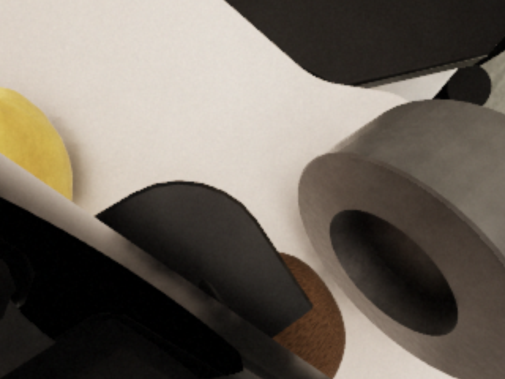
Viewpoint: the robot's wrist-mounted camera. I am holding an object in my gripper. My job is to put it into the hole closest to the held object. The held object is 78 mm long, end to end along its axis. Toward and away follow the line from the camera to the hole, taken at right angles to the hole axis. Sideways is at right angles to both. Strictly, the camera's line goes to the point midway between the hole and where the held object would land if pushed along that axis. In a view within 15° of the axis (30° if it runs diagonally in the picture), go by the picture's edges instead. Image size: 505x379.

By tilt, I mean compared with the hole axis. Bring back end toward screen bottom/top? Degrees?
Toward screen bottom, 7°
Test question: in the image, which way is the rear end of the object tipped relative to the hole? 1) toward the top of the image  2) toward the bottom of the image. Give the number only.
1
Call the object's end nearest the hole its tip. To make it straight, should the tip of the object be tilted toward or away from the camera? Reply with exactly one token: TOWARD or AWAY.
AWAY
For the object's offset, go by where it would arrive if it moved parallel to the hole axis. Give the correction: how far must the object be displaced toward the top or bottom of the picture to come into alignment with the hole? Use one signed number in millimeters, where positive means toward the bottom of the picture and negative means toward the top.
+8 mm
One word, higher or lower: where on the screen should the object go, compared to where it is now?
lower
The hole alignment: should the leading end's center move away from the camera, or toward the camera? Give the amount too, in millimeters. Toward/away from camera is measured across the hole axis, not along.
2 mm toward
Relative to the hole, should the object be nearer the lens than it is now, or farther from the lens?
Nearer
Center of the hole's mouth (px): (382, 273)
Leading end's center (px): (325, 290)
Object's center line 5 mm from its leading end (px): (313, 297)
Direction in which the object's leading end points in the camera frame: [0.85, -0.51, 0.15]
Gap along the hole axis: 19 mm
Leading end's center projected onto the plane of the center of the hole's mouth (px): (364, 257)
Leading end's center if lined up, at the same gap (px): (343, 307)
